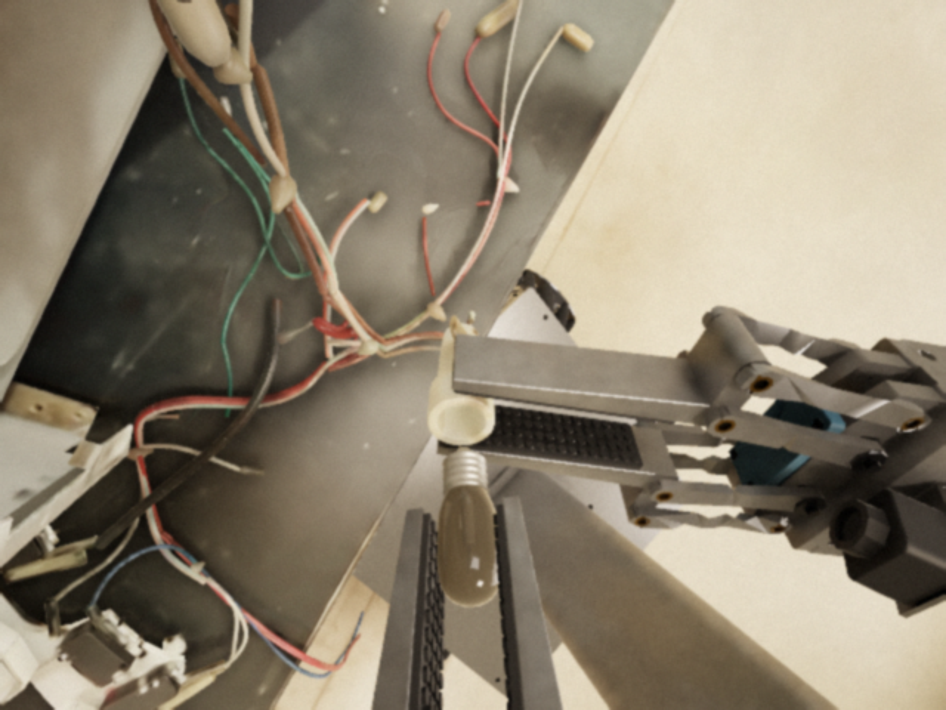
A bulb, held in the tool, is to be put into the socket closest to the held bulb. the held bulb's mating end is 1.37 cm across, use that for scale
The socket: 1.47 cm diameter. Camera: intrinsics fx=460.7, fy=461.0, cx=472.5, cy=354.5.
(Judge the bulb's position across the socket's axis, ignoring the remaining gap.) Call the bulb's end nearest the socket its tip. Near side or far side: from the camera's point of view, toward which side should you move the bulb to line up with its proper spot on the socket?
Near side
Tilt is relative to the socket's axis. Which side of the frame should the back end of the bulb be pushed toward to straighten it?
Left
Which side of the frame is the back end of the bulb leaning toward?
Right
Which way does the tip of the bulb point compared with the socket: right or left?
Left
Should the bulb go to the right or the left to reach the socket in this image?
The left
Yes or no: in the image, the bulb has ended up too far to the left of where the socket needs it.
No
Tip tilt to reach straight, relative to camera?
9° away from the camera.
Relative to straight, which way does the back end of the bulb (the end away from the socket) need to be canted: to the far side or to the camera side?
Camera side
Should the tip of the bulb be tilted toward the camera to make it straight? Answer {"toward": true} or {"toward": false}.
{"toward": false}
